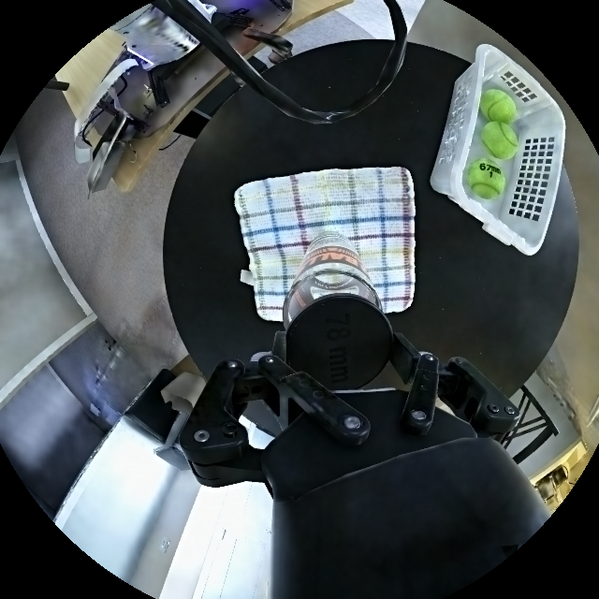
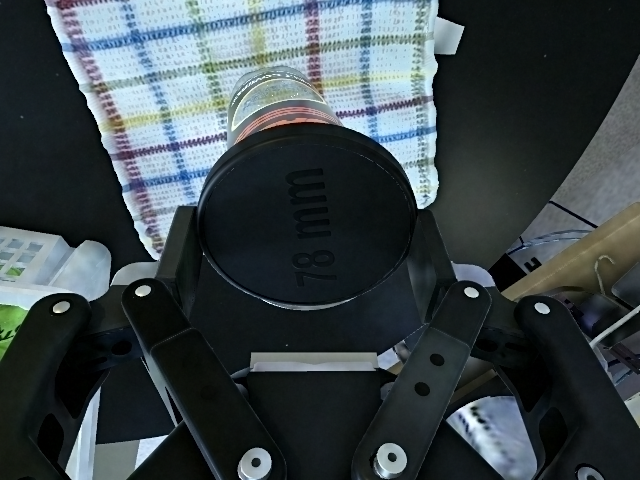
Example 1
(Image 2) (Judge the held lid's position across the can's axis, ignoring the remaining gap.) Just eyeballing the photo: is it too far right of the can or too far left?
It's too far left.
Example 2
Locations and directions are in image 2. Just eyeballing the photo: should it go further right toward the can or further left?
It should go further right.
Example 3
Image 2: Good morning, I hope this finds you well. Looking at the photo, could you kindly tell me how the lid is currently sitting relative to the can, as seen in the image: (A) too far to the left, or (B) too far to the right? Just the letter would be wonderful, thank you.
A
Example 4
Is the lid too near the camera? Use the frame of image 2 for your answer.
Yes
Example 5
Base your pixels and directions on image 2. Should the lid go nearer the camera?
No
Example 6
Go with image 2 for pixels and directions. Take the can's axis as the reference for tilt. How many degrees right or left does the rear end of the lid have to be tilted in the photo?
10° right.
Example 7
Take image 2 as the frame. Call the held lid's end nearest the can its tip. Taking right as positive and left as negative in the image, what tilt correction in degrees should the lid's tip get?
-10°
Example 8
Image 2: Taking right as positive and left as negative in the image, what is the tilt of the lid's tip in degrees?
10°
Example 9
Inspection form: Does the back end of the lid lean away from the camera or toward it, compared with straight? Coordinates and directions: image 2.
The back end leans 8° away from the camera.
